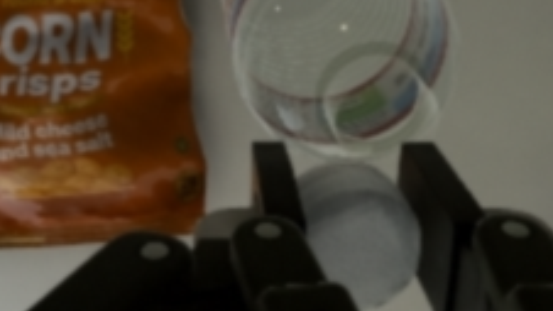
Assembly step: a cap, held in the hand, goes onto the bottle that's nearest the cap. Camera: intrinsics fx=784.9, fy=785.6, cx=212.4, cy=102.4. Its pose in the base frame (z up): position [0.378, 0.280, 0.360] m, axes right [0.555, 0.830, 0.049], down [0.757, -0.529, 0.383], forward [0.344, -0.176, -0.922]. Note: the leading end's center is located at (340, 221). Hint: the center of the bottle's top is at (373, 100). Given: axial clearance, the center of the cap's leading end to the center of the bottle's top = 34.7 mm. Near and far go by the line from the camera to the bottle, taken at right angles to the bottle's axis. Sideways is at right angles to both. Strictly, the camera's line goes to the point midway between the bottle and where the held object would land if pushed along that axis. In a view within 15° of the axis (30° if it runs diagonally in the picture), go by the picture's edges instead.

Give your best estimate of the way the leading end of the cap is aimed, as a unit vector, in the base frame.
[0.08, -0.05, -1.00]
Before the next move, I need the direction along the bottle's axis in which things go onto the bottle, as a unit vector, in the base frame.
[0.00, 0.00, -1.00]
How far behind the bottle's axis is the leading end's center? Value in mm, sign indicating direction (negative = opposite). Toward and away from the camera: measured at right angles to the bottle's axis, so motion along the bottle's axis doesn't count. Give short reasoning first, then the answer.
Leading end at (340, 221), bottle at (373, 100)
Gap along the axis ≈ 34.7 mm
Pushed straight on, it lands at (313, 150)
Its miss has a component of 19.7 px away from the viewer
Scale that way ≈ 3.55 px/mm
Offset = 19.7 / 3.55 = 5.5 mm
=> 5.5
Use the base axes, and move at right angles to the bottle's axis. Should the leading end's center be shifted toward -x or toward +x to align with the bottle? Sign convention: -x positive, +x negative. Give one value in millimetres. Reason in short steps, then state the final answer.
Move to the right ≈ 19.0 mm, along [0.12, 0.99, 0.00]
Move away from the viewer ≈ -5.6 mm, along [0.99, -0.12, 0.00]
x: 19.0 × 0.12 + -5.6 × 0.99 = -3.3 mm
=> 3.3
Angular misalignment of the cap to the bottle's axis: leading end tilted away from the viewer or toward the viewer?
away
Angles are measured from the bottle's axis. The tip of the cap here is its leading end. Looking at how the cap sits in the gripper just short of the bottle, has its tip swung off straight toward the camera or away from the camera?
Its tip has swung 5° away from the camera.
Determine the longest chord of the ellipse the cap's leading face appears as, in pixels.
133 px
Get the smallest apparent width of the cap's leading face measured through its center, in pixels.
118 px
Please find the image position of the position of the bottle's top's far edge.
(395, 147)
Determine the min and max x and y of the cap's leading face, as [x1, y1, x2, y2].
[274, 160, 406, 280]
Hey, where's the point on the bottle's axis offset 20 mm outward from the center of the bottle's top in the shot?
(394, 134)
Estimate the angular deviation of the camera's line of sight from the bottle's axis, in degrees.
26°
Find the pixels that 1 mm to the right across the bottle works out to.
4.1
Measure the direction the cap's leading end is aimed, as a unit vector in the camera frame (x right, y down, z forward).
[-0.05, -0.29, 0.95]
